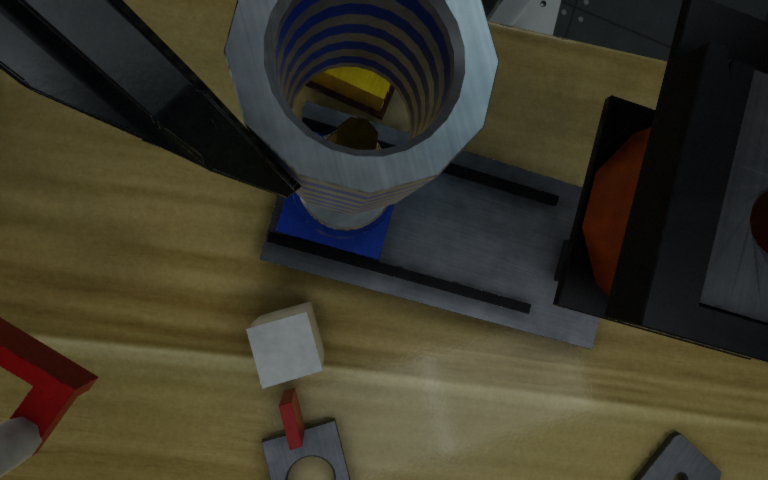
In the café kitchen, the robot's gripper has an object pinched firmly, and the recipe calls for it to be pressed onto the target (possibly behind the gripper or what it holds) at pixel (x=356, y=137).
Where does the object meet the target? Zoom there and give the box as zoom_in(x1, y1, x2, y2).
zoom_in(220, 0, 500, 280)
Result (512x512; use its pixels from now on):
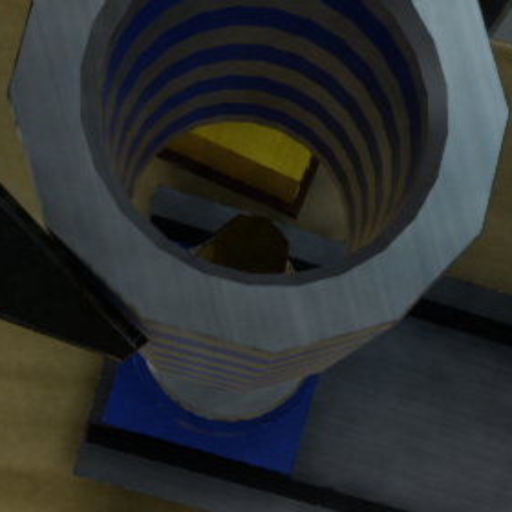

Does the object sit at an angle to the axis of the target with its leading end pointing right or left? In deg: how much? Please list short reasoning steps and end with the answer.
Leading end at [239, 232]
30 mm back along its center line: [256, 157]
If it were straight, that would be at [251, 158]
The difference has a component of 5.6 px right
At about 9.03 px/mm, that's 5.6 / 9.03 = 0.6 mm
Its top leans asin(0.6 / 30) = 1° that way, so its leading end points left
So: 1° left

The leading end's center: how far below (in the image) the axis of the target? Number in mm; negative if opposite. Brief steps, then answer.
Leading end at [239, 232], target at [250, 251]
Gap along the axis ≈ 3.0 mm
Pushed straight on, it lands at [238, 238]
Its miss has a component of 13.0 px up in the image
Scale that way ≈ 6.58 px/mm
Offset = 13.0 / 6.58 = 2.0 mm
So: -2.0

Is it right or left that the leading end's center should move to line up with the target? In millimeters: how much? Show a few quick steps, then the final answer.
Leading end at [239, 232], target at [250, 251]
Gap along the axis ≈ 3.0 mm
Pushed straight on, it lands at [238, 238]
Its miss has a component of 11.9 px left
Scale that way ≈ 6.62 px/mm
Offset = 11.9 / 6.62 = 1.8 mm
So: 1.8 mm right

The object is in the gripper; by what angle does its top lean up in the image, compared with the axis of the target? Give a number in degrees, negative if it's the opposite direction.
0
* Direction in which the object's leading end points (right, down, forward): [-0.14, 0.03, 0.99]
